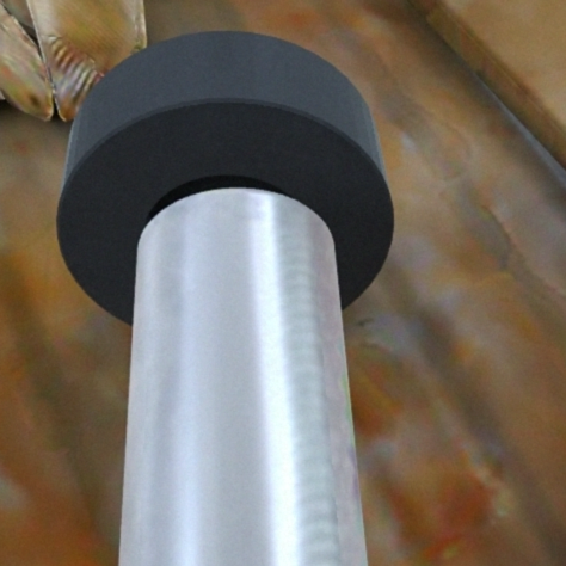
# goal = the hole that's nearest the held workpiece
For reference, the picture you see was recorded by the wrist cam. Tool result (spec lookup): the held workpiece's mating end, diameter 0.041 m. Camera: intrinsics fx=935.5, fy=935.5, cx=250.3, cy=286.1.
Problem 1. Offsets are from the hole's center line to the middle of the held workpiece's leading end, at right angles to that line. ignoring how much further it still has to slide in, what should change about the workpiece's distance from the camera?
make it farther
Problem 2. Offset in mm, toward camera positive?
28 mm
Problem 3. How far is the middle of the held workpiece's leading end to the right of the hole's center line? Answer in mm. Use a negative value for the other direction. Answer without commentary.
2
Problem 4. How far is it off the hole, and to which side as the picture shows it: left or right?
2 mm to the right
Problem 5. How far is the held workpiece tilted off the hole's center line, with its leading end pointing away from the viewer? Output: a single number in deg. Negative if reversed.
-7.5
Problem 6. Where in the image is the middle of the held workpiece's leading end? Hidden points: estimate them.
(236, 251)
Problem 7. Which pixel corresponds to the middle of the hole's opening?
(226, 239)
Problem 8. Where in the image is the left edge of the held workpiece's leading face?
(138, 253)
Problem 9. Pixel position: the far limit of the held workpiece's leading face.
(237, 307)
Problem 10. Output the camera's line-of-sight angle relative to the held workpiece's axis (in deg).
51.5 deg
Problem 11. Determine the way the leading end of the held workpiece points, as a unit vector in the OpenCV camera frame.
[-0.03, -0.81, 0.59]
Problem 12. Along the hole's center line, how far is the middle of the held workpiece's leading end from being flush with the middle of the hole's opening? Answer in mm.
33 mm
